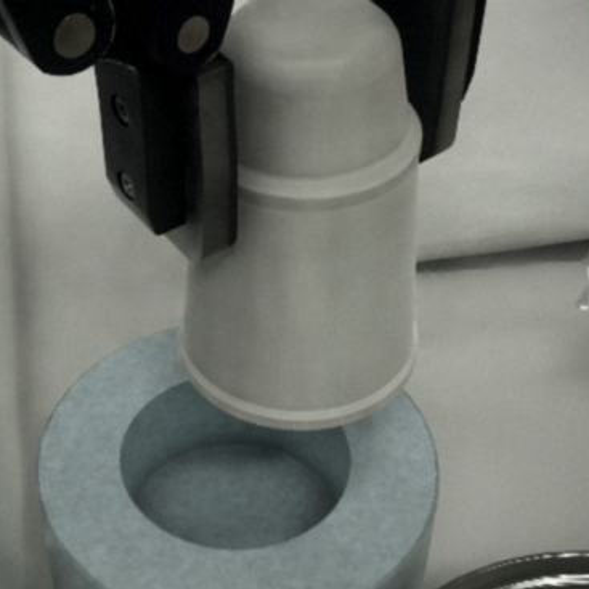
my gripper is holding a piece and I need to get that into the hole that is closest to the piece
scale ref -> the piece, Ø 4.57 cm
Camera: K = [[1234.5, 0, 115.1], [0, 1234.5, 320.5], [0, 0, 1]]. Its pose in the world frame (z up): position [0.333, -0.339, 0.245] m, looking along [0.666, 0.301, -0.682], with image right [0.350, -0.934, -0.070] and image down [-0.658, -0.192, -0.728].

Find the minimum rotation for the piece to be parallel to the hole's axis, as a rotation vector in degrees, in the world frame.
[0, 0, 0]

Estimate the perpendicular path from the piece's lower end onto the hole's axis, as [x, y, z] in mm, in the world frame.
[-10.7, 9.4, 0.0]

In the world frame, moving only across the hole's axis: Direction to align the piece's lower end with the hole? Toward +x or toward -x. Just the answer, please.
-x

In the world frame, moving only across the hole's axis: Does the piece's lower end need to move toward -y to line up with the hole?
no

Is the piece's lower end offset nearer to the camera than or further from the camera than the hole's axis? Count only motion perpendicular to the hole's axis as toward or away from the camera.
further

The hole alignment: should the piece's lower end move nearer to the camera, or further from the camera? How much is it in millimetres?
7.9 mm nearer

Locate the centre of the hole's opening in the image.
(234, 455)

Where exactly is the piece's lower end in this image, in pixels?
(295, 343)

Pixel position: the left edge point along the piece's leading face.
(178, 340)

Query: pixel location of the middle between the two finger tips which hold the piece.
(297, 187)

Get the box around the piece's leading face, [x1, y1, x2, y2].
[178, 266, 416, 431]

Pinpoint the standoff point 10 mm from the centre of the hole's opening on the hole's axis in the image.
(233, 422)

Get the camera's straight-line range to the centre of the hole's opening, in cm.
25.4 cm

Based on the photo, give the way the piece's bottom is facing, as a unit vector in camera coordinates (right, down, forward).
[0.07, 0.72, 0.69]

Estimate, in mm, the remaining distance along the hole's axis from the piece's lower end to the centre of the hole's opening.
24.7 mm

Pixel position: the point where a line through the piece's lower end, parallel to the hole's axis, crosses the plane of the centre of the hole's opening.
(292, 428)
